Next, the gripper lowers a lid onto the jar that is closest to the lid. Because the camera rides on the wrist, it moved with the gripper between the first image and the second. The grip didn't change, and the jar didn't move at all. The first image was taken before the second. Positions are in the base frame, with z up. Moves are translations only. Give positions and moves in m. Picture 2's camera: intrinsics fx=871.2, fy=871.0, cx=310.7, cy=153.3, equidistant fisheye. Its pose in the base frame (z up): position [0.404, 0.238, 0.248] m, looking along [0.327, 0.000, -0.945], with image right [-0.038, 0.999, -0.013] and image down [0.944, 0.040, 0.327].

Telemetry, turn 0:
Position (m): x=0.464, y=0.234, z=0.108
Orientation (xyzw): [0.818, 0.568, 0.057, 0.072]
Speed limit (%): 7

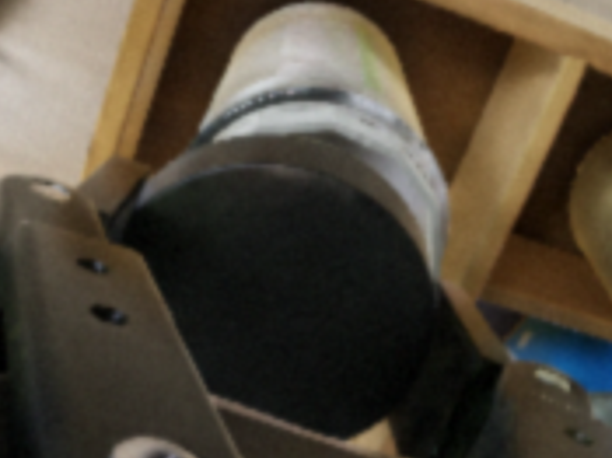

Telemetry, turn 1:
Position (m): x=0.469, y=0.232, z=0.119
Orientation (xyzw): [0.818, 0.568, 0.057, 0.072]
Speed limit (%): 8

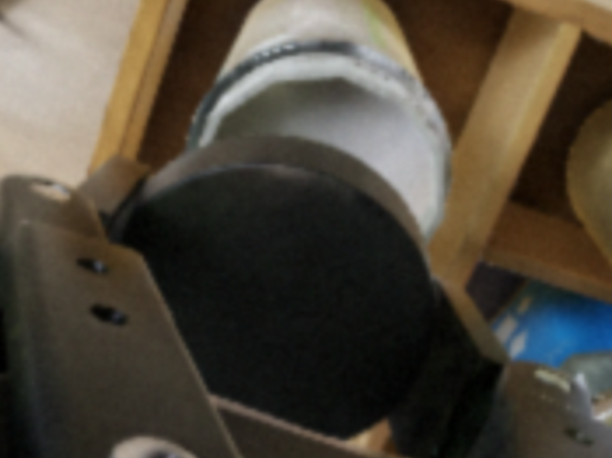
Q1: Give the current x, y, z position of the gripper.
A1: x=0.469, y=0.232, z=0.119
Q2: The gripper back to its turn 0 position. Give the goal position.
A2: x=0.464, y=0.234, z=0.108
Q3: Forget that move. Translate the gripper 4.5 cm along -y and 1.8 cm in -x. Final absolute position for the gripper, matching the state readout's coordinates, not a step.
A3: x=0.451, y=0.187, z=0.119
